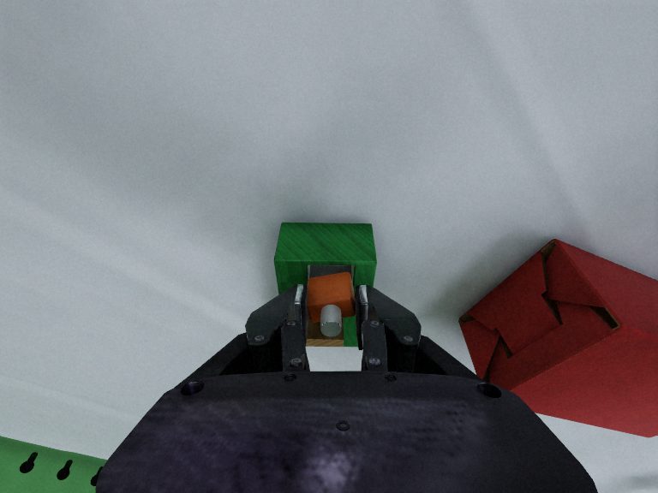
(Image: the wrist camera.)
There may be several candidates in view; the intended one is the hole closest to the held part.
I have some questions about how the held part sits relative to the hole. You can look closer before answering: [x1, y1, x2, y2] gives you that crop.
[270, 250, 390, 370]
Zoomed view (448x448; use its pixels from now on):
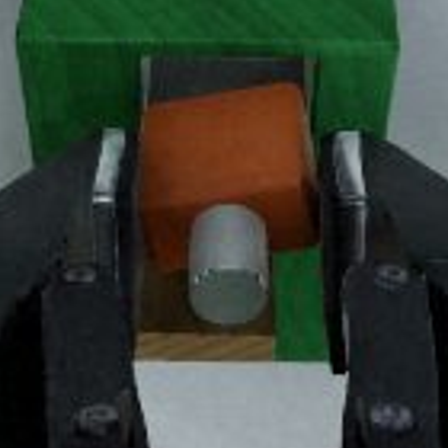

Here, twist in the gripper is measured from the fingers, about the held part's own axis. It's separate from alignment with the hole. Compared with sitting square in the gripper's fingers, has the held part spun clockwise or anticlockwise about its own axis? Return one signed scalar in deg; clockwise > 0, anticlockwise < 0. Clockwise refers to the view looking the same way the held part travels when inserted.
-12

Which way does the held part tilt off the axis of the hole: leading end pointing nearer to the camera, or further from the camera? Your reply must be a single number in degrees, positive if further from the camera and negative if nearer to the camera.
12

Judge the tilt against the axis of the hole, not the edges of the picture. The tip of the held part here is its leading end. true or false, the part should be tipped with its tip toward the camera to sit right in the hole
true

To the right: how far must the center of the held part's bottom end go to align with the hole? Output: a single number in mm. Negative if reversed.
-0.1

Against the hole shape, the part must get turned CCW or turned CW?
CW

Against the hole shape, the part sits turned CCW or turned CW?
CCW

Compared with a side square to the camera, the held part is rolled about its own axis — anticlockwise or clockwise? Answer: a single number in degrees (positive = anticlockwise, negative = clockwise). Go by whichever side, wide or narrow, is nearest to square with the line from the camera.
11

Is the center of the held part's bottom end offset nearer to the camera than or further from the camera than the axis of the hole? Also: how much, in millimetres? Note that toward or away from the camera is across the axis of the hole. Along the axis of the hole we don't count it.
0.7 mm further

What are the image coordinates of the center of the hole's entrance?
(227, 97)

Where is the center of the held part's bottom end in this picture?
(227, 123)

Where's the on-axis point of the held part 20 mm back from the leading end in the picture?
(228, 211)

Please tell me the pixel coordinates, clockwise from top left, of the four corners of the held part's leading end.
(142, 101), (295, 75), (310, 144), (162, 169)

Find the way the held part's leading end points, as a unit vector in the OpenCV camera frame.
[0.00, -0.50, 0.87]

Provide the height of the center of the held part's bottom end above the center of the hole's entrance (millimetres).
4.5

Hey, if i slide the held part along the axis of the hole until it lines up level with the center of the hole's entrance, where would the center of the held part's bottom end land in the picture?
(227, 101)

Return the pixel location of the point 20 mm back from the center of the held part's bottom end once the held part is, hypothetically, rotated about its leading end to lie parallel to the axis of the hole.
(226, 232)
